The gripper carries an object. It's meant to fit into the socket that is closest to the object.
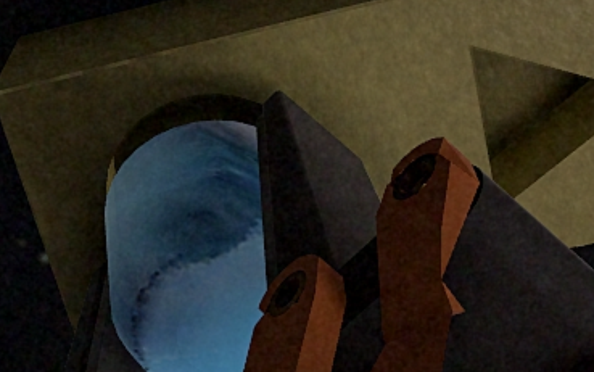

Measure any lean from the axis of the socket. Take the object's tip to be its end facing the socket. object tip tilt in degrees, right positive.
-6.1

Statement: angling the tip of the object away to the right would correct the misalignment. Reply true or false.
true

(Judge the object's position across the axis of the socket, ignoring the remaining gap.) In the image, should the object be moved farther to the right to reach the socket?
Yes

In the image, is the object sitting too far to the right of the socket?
No

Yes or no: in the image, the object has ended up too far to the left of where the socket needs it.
Yes

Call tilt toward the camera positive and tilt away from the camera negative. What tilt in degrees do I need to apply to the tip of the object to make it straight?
-7.0°
